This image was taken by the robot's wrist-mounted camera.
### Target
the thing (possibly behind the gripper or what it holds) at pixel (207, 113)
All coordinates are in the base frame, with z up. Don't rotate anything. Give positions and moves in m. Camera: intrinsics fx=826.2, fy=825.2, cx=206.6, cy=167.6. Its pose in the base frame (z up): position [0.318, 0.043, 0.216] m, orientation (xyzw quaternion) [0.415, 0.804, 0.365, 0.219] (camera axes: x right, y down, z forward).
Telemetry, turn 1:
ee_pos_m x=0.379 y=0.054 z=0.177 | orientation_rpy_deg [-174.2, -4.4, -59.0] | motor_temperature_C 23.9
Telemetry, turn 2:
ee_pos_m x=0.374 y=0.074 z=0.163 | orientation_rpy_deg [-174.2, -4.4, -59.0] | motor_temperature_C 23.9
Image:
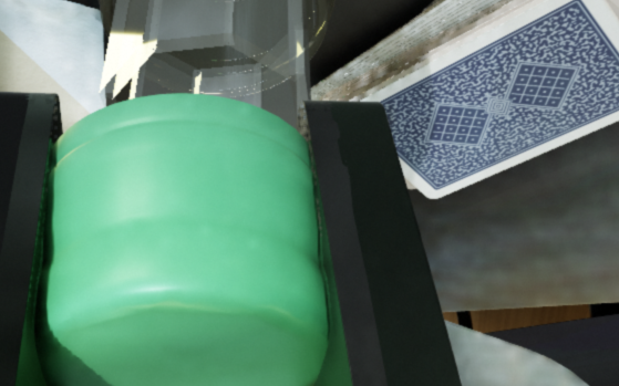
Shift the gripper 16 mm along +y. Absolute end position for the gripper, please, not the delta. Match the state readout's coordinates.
x=0.374 y=0.090 z=0.163
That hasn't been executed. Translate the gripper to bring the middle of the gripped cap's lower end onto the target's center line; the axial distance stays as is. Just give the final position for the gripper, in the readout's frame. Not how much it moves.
x=0.370 y=0.074 z=0.163
